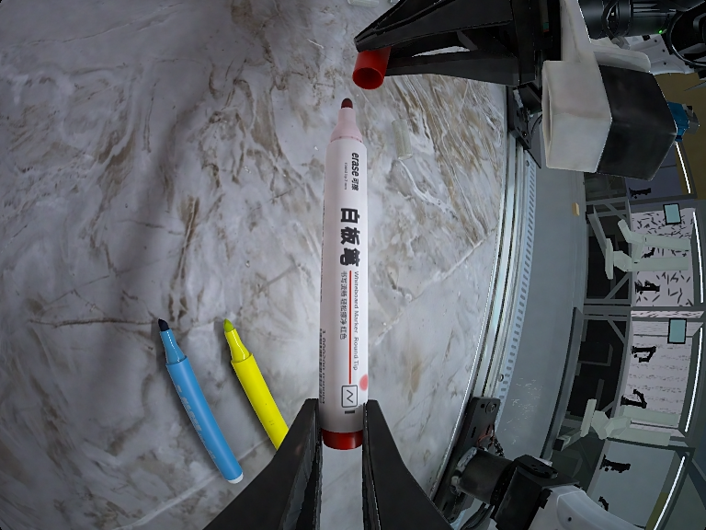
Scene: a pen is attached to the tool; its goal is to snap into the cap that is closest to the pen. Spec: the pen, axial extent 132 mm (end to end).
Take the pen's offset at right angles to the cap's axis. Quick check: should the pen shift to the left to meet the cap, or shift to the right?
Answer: It should shift to the right.
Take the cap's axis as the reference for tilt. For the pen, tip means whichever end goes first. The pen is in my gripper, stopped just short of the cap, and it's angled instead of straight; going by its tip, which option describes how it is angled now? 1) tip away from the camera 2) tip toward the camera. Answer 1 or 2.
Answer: 2
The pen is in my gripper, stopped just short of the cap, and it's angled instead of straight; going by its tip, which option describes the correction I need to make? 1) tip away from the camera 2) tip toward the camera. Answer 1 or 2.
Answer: 1
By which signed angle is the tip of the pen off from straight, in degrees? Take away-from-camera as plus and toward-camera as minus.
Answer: -4°
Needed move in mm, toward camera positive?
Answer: -7.2 mm
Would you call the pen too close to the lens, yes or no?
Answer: Yes
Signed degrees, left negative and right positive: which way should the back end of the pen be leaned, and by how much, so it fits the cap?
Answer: -10°
